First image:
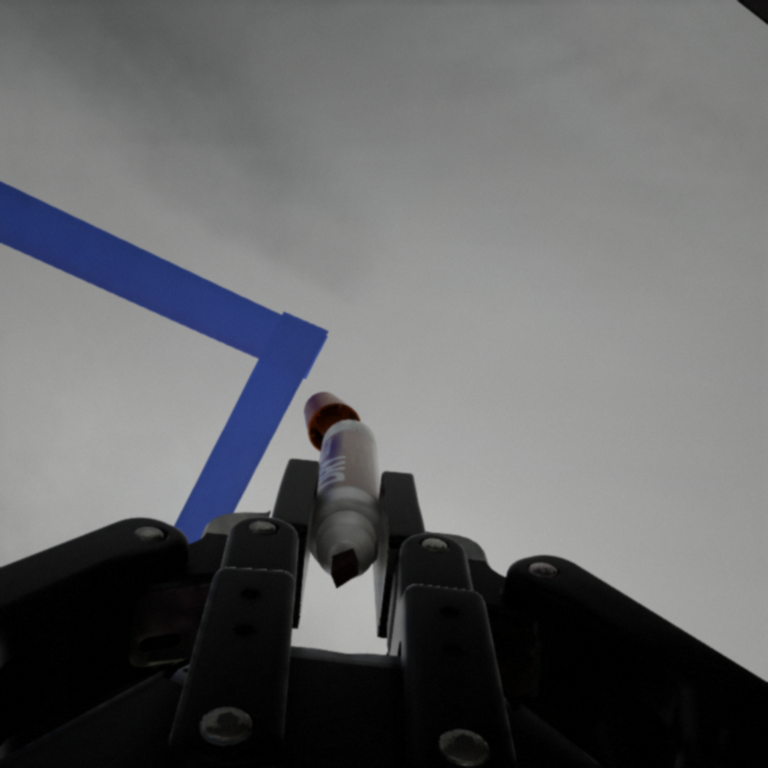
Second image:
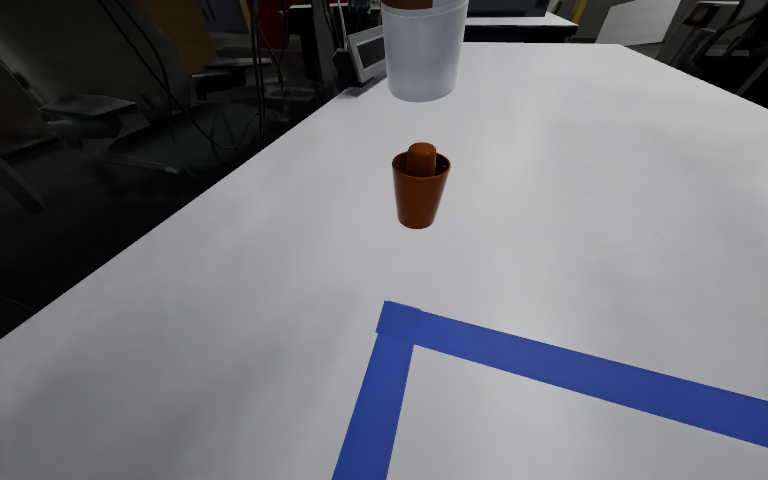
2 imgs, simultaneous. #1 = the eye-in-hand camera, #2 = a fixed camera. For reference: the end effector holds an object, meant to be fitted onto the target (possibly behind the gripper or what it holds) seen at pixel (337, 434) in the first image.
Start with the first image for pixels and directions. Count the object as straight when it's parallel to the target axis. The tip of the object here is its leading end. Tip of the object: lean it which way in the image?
Left
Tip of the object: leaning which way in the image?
Right
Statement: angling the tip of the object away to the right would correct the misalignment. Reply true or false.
false
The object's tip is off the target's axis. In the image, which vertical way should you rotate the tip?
Up
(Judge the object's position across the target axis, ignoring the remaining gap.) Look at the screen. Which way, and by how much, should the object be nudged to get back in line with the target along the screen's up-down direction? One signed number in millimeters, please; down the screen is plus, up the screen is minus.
+1.7 mm
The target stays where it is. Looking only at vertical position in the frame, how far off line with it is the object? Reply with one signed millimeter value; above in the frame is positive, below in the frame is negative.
+1.7 mm
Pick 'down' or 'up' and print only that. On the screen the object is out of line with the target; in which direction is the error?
up
